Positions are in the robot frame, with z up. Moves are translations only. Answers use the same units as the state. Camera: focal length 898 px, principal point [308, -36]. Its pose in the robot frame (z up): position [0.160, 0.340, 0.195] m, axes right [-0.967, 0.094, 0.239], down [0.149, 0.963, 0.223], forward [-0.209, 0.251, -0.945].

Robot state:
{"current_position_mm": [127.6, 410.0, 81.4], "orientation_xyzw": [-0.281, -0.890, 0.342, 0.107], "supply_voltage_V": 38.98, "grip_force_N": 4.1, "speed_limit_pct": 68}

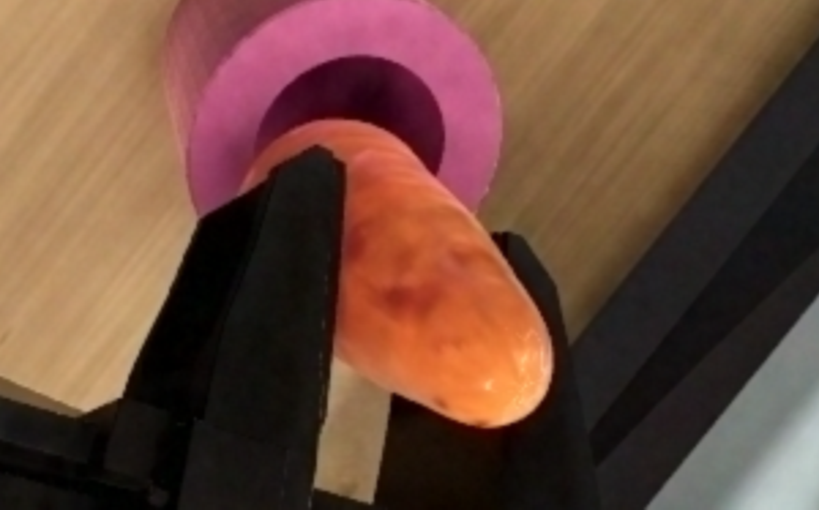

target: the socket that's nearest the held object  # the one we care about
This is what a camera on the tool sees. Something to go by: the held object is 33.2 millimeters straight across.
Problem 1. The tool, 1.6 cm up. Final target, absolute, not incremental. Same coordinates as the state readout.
[127.6, 410.0, 97.4]
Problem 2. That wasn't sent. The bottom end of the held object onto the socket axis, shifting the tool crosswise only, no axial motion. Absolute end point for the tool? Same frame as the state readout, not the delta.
[118.7, 406.4, 81.4]
